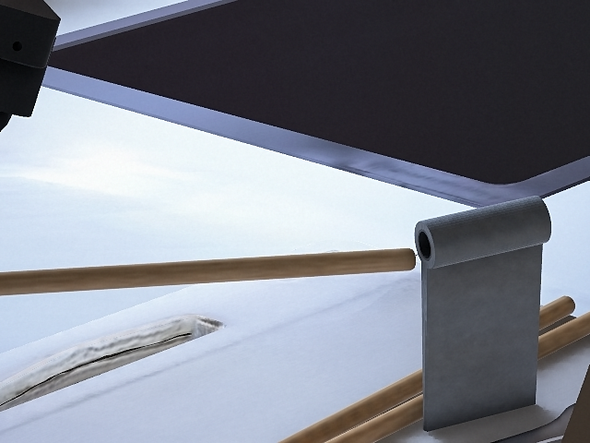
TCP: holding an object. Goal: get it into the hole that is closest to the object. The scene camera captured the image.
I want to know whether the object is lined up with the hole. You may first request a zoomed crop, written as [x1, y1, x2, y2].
[310, 210, 440, 340]
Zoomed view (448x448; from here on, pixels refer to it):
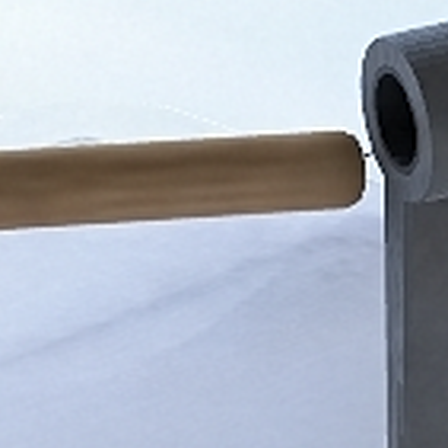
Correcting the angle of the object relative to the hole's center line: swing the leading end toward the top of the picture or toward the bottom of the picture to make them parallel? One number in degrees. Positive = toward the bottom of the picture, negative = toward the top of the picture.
-9
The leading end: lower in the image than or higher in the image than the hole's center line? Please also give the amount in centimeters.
lower, 0.3 cm
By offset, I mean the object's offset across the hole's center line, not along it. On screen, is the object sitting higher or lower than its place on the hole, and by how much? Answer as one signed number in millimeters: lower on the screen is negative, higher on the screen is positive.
-3 mm
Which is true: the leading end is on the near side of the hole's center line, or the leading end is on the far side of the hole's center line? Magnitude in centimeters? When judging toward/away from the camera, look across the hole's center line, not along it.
far side, 0.9 cm
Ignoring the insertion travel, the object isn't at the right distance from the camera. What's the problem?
It's too far from the camera.
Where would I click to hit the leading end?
[356, 168]
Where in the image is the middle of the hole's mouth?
[395, 120]
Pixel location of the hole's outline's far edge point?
[378, 124]
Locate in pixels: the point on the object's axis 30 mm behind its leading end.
[31, 188]
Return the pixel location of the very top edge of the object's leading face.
[352, 129]
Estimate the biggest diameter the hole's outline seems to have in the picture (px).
96 px
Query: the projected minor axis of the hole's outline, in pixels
36 px
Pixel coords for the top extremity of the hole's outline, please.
[385, 72]
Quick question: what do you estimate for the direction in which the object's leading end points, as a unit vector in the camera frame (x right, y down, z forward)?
[0.96, -0.05, 0.28]
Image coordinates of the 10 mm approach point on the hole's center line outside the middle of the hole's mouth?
[291, 143]
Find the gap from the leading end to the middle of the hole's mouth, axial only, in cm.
0.1 cm
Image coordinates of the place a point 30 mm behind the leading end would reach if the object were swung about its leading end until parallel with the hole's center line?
[43, 239]
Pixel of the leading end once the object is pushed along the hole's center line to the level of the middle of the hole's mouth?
[368, 166]
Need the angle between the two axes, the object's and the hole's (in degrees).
9°
